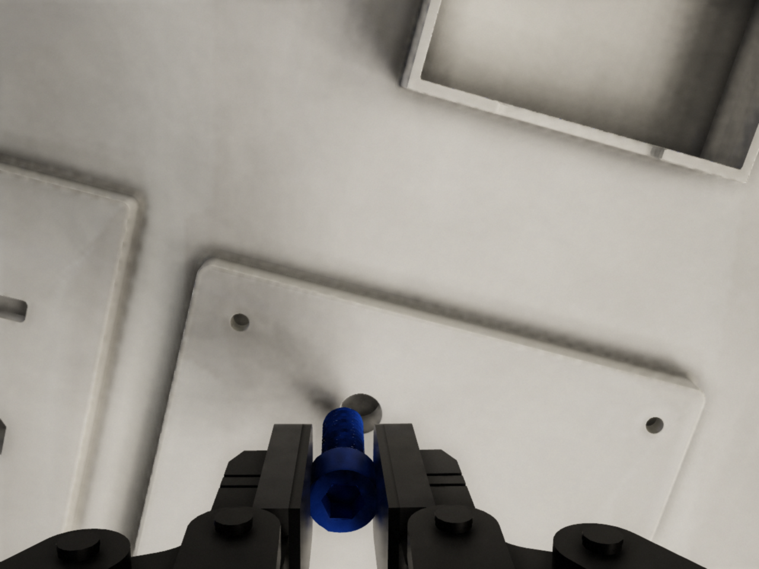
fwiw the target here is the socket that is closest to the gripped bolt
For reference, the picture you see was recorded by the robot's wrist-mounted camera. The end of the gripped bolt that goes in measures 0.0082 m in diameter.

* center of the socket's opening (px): (360, 414)
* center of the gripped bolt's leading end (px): (343, 424)
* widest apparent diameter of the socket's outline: 42 px
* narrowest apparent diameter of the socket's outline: 39 px
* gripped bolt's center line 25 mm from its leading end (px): (343, 491)
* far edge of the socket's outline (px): (360, 433)
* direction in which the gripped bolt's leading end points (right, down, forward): [-0.04, -0.32, 0.95]
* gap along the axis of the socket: 5.6 mm
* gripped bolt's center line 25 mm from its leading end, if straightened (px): (340, 482)
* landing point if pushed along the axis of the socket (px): (343, 414)
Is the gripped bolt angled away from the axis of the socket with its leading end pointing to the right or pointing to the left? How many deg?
left, 1°
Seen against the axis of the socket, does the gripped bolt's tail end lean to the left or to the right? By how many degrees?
right, 1°
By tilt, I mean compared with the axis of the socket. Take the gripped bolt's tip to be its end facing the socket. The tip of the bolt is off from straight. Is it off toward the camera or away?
toward
